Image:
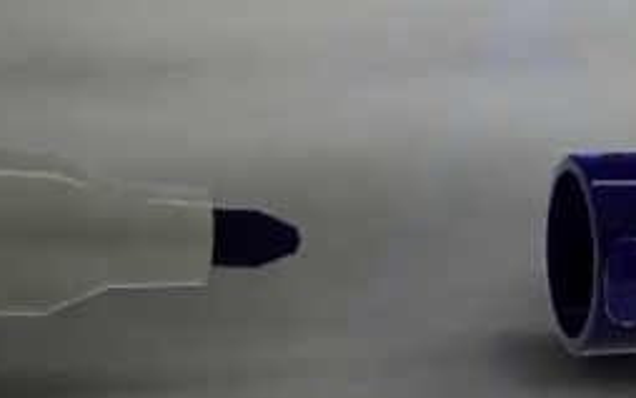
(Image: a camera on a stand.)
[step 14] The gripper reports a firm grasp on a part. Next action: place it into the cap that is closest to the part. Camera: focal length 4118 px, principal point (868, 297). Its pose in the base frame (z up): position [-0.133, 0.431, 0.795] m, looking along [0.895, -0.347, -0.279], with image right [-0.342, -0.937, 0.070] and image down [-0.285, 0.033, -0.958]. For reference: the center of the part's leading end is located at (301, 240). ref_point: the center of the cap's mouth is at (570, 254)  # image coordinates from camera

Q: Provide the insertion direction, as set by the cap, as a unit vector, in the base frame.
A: [0.00, -1.00, 0.00]
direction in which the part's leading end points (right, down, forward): [0.93, 0.03, 0.35]
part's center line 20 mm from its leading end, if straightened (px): (36, 248)
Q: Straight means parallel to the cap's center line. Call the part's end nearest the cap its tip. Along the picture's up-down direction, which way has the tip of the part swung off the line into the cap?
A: Downward
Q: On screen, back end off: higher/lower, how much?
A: Higher, 4°
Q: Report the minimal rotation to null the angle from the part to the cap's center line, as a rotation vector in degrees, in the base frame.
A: [-4, 0, 1]
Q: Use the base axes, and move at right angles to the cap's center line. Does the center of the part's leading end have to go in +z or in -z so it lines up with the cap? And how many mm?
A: -z, 2.0 mm
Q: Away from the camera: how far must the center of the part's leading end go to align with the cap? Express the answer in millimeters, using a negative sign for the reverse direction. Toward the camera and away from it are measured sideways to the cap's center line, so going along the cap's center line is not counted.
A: +1.0
